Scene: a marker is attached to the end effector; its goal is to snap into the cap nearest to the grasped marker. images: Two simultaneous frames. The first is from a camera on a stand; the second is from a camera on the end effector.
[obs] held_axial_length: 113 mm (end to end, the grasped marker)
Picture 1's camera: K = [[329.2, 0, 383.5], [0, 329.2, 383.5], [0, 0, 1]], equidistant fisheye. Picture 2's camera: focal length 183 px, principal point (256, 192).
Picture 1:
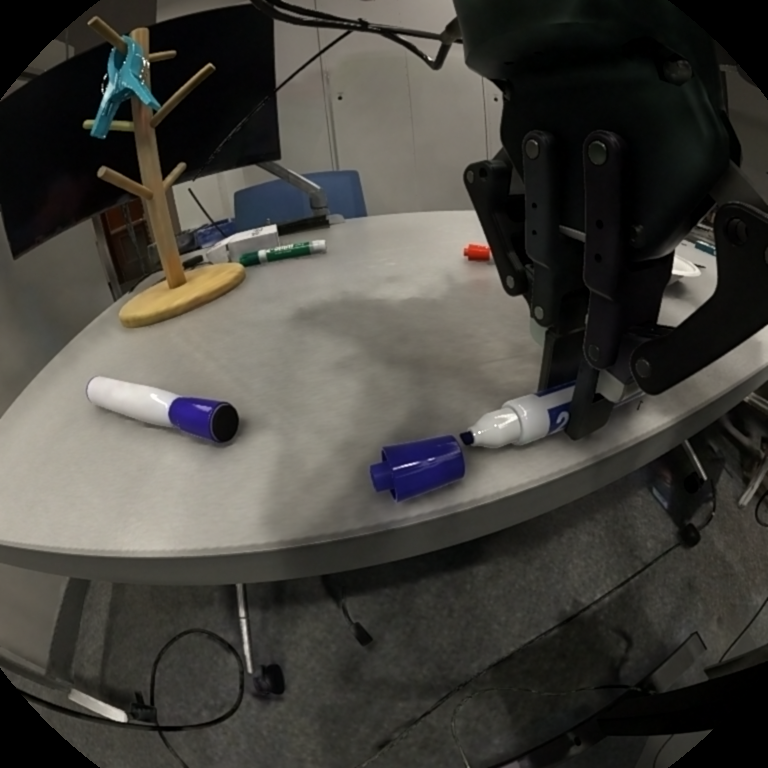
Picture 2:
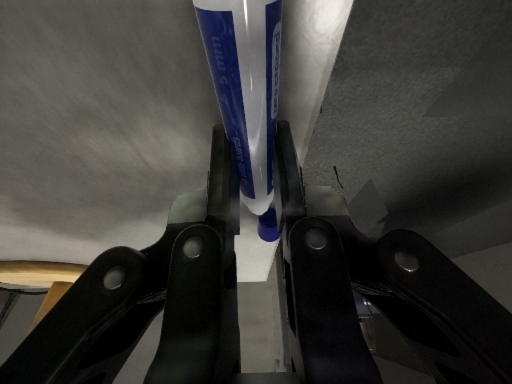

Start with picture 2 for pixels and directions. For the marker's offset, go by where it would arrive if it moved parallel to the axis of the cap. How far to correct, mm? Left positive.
-6.5 mm
